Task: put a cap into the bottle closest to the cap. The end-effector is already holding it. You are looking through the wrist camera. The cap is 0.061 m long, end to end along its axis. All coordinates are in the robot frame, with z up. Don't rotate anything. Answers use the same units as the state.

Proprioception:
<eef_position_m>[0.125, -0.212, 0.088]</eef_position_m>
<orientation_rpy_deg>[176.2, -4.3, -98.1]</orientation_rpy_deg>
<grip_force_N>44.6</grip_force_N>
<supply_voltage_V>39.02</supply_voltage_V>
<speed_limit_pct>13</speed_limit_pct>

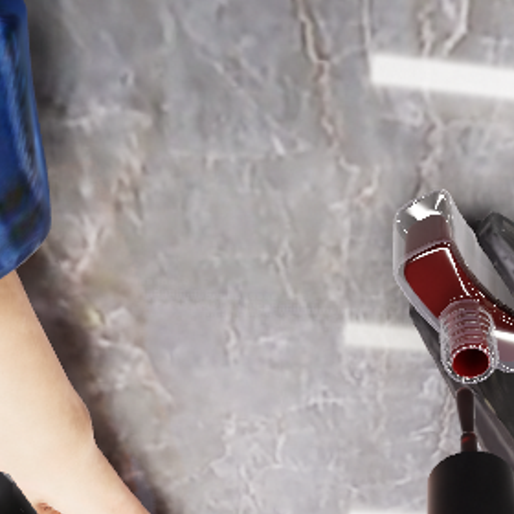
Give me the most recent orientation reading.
[176.2, -4.3, -98.1]
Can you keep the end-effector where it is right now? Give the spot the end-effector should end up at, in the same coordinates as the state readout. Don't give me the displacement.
[0.125, -0.212, 0.088]
